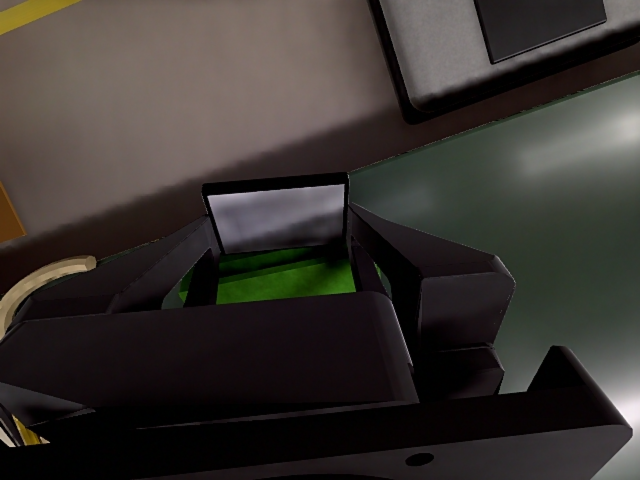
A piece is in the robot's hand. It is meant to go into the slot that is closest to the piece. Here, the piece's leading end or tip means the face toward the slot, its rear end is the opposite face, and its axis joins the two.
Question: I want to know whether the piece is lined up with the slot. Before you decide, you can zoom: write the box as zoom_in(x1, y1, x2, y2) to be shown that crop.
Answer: zoom_in(170, 80, 450, 360)
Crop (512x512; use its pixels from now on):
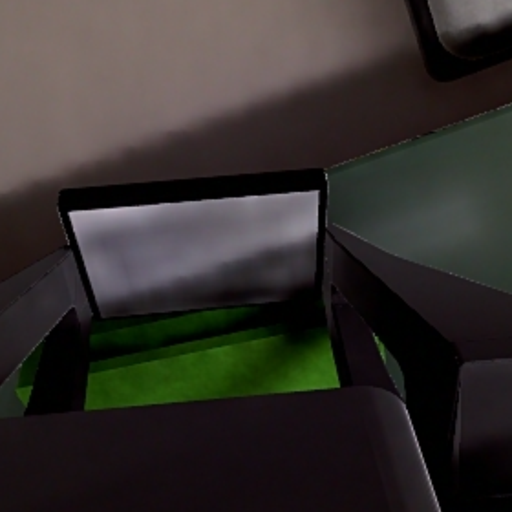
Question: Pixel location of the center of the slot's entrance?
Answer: (175, 331)
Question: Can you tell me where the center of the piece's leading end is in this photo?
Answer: (208, 302)
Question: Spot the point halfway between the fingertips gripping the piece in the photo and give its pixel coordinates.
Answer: (204, 259)
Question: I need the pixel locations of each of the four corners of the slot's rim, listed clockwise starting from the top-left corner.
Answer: (64, 340), (288, 294), (292, 320), (59, 368)
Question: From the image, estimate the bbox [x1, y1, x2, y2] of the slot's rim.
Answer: [59, 294, 292, 368]
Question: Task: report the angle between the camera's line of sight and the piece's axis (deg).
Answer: 42 deg
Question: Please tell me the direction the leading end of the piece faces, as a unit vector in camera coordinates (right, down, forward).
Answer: [0.02, 0.67, 0.74]
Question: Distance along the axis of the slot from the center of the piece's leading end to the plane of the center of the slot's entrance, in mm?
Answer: 5.0 mm
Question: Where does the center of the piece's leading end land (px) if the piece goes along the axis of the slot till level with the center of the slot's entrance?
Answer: (214, 318)
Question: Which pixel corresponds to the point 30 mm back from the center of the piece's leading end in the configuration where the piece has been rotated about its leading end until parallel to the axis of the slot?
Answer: (169, 195)
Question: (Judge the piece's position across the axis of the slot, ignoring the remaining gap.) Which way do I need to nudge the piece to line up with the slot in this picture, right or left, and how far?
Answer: Left, 9.4 mm
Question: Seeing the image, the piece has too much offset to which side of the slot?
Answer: The right
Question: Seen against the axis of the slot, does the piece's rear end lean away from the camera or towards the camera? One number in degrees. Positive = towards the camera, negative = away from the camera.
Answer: 8
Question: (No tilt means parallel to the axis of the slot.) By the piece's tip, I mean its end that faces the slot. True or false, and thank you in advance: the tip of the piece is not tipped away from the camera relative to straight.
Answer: False
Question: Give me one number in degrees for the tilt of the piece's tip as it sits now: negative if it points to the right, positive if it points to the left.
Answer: +8°
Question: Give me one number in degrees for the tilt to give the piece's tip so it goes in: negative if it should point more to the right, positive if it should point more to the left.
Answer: -8°
